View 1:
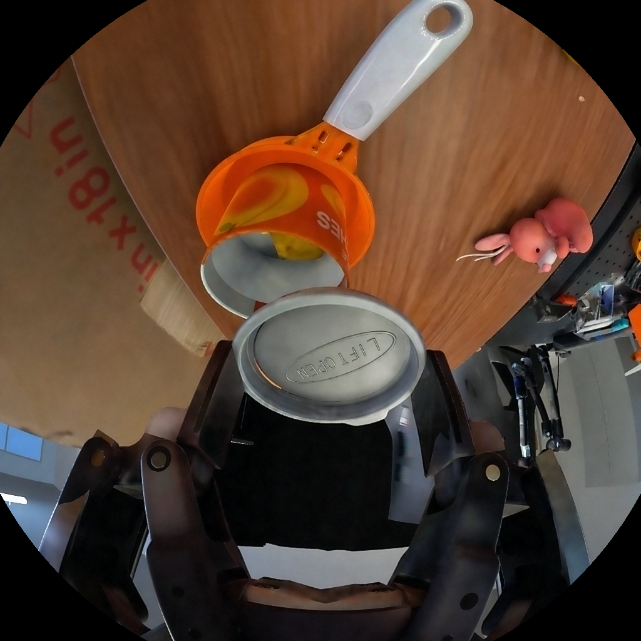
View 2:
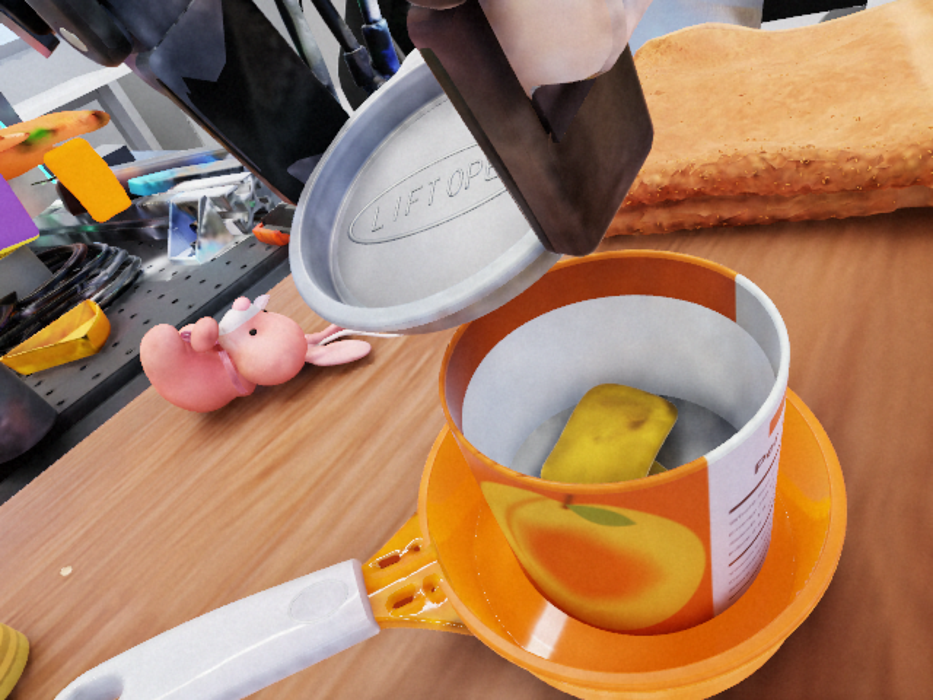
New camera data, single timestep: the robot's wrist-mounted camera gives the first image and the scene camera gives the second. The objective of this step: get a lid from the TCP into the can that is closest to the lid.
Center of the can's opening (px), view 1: (273, 288)
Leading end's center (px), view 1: (329, 357)
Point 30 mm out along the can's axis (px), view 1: (262, 354)
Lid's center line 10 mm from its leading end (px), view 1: (328, 379)
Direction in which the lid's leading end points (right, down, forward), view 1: [0.05, -0.63, 0.78]
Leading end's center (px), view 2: (457, 194)
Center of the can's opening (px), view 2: (596, 345)
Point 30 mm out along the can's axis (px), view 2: (566, 206)
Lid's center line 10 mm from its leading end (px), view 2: (428, 155)
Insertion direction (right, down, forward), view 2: [0.30, 0.73, 0.62]
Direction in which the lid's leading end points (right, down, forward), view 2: [0.48, 0.44, 0.75]
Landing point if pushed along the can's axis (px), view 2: (499, 317)
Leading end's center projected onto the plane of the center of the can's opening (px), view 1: (330, 290)

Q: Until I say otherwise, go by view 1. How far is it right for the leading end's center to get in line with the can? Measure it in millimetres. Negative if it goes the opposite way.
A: -24.1

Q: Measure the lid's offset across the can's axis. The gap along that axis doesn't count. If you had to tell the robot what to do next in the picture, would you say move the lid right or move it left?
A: I'd say move it left.

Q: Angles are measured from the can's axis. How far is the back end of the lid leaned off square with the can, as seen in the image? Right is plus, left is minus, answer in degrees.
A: -3°

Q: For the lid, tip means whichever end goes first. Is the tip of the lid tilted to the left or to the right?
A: The tip is tilted to the right.

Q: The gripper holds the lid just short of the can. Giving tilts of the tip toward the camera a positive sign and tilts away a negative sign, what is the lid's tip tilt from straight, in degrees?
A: -21°

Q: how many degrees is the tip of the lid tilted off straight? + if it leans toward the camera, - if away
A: -21°
